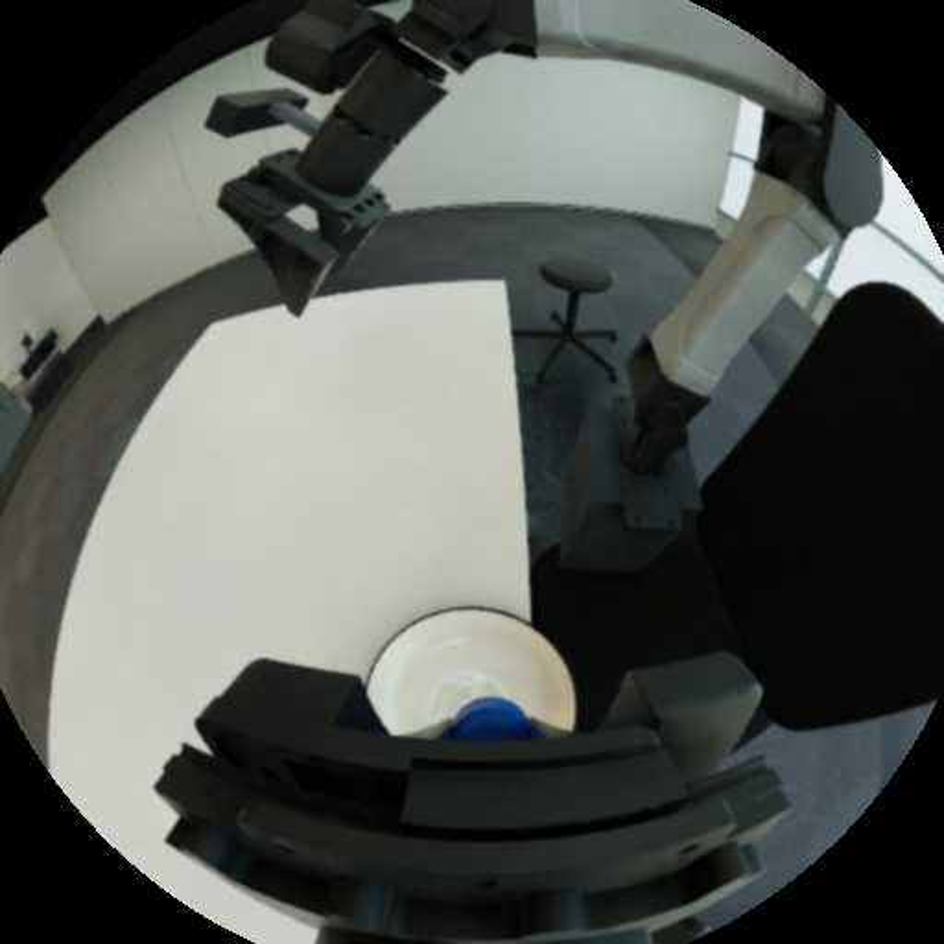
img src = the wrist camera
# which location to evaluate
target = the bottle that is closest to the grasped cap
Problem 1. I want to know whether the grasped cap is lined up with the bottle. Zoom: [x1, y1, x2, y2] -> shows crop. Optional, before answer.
[390, 640, 580, 830]
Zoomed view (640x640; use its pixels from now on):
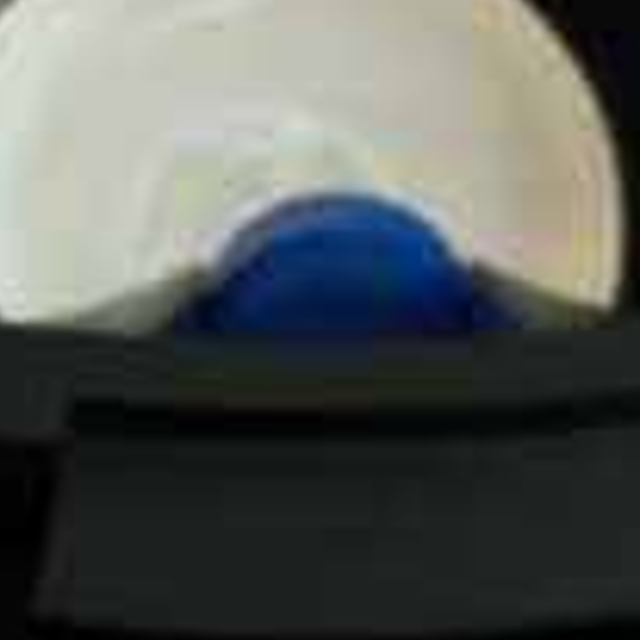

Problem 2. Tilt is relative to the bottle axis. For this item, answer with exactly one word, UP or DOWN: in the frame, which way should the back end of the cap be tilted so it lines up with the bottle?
UP

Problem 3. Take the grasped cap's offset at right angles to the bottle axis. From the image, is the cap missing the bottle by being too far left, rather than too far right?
No

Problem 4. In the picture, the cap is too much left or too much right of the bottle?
Too much right
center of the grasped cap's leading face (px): (336, 304)
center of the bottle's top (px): (224, 283)
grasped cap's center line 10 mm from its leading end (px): (337, 334)
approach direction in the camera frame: [0.05, 0.56, 0.83]
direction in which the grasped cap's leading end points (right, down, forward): [0.04, 0.33, 0.94]
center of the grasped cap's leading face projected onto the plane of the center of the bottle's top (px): (337, 277)
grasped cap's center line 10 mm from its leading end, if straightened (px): (335, 314)
